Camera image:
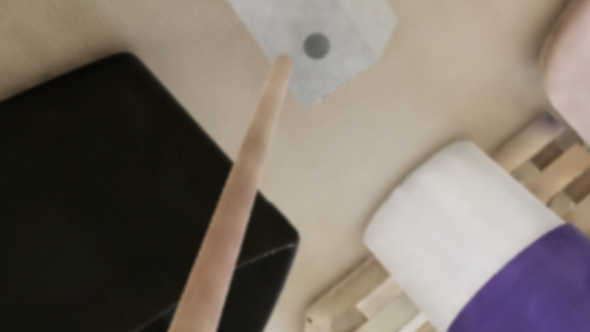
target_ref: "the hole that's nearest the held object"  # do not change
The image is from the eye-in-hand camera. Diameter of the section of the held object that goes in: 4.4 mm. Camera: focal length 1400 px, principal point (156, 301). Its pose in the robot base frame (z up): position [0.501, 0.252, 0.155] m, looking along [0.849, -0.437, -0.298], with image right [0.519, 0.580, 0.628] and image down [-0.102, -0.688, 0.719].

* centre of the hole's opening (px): (316, 46)
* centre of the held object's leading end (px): (284, 62)
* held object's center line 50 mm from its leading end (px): (254, 150)
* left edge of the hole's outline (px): (303, 45)
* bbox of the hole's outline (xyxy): [303, 33, 329, 59]
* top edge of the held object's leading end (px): (284, 52)
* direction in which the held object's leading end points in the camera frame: [0.18, -0.45, 0.88]
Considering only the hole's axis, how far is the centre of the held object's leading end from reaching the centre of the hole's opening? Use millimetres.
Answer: Can't tell exactly when looking along the axis: about 0 to 28 mm. A look from the side would settle it.
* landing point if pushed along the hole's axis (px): (290, 53)
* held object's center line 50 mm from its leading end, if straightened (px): (235, 125)
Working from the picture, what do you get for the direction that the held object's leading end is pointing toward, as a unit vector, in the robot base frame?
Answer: [0.88, 0.03, -0.47]
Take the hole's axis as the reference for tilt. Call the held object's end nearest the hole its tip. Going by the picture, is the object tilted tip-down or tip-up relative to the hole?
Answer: tip-up
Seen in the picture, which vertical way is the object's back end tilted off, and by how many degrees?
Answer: Down, 4.9°
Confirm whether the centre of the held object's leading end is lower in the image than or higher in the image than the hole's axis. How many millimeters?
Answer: lower, 1.7 mm
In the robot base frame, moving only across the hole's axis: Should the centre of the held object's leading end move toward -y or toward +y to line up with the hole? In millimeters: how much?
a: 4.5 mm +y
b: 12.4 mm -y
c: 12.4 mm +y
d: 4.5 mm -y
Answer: a
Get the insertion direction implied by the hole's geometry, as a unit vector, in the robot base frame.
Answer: [0.93, 0.00, -0.38]
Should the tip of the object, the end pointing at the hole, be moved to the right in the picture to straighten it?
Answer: Yes
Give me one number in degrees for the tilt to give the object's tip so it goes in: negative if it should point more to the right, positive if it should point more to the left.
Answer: -3.7°
